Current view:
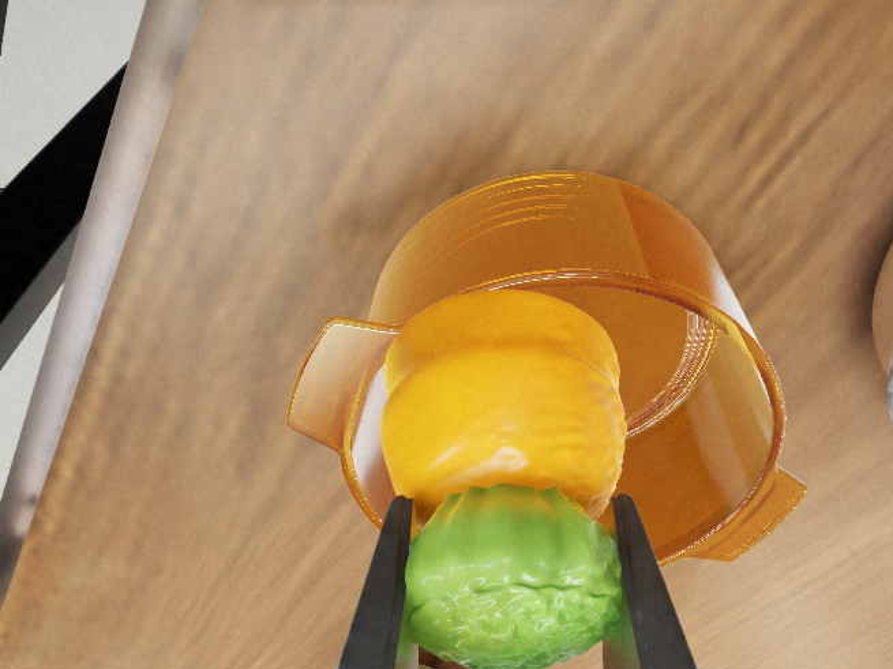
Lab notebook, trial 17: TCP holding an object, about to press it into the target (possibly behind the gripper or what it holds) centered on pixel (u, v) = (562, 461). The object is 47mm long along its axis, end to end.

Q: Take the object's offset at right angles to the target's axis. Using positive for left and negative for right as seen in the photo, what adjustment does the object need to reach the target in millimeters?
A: -9.3 mm
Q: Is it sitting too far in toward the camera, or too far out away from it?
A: Too far in toward the camera
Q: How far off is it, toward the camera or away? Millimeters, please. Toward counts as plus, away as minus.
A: +27.0 mm
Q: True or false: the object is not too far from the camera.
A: True
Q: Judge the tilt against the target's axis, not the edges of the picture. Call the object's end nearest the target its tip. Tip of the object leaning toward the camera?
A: Yes
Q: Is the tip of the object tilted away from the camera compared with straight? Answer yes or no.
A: no
